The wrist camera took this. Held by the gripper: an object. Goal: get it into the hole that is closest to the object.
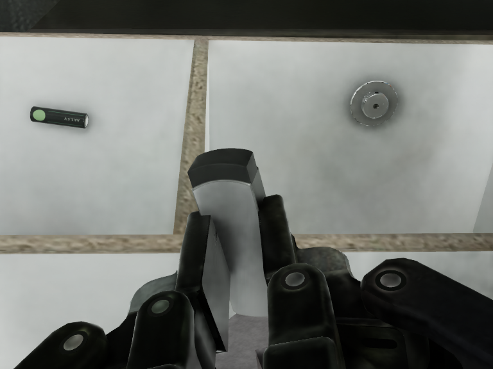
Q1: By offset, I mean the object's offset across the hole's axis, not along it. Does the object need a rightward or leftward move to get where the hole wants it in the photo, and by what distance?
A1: Rightward, 2 mm
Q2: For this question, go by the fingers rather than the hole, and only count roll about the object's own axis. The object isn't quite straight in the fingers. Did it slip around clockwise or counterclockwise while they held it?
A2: It slipped around clockwise, 14 degrees.
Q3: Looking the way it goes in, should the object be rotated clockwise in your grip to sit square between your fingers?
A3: No
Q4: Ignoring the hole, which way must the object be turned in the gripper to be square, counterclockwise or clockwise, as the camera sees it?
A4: It must be turned counterclockwise in the gripper.
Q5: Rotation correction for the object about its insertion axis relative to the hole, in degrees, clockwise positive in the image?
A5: -19
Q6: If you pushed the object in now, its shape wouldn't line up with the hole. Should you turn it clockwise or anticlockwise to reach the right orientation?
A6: Turn it anticlockwise.
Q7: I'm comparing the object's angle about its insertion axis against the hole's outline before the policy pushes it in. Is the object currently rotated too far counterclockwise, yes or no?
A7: No.
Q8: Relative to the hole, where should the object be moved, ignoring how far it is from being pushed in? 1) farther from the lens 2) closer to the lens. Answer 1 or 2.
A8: 1
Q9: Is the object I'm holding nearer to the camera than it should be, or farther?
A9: It's nearer than it should be.
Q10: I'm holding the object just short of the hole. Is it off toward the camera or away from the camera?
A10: It's off toward the camera.
